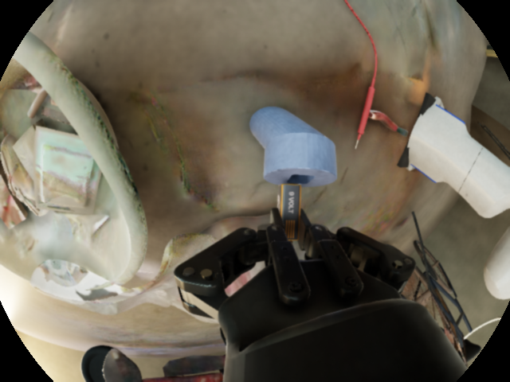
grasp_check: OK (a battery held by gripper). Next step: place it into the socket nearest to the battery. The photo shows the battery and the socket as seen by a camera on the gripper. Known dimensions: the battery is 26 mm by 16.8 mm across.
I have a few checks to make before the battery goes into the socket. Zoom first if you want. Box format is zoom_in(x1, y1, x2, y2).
zoom_in(240, 160, 340, 260)
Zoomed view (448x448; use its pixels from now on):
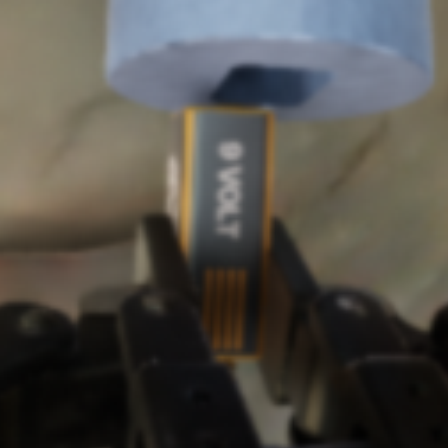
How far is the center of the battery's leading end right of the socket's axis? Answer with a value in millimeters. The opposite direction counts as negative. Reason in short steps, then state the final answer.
Leading end at (219, 113), socket at (269, 87)
Gap along the axis ≈ 2.9 mm
Pushed straight in, it lands at (219, 98)
Its miss has a component of 49.8 px left
Scale that way ≈ 5.32 px/mm
Offset = 49.8 / 5.32 = 9.4 mm
Answer: -9.4
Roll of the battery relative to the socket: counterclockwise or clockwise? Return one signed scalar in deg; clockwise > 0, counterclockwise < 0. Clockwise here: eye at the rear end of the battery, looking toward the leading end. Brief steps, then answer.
Across its leading end, its midline runs from (176, 111) to (261, 115)
Matched to the socket, that would run from (176, 111) to (261, 115)
So it's rolled about 0°
Answer: 0
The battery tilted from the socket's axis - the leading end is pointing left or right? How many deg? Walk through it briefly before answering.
Leading end at (219, 113)
30 mm back along its center line: (213, 269)
If it were straight, that would be at (213, 270)
The difference has a component of 1.4 px left
At about 5.26 px/mm, that's 1.4 / 5.26 = 0.3 mm
Its rear end leans asin(0.3 / 30) = 1° that way, so its leading end points right
Answer: Right, 1°
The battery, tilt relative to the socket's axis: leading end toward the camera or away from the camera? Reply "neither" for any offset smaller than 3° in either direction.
Toward
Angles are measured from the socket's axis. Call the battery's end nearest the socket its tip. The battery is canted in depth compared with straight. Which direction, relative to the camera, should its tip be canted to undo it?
Away from the camera
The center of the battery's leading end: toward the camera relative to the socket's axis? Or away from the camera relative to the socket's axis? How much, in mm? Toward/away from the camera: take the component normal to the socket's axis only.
Hard to tell from this view: somewhere between 2.0 mm away and 13.0 mm away. I'd look again from closer, or from another side.
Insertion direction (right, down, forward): [0.06, -0.98, 0.18]
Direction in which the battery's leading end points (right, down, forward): [0.04, -1.00, 0.04]
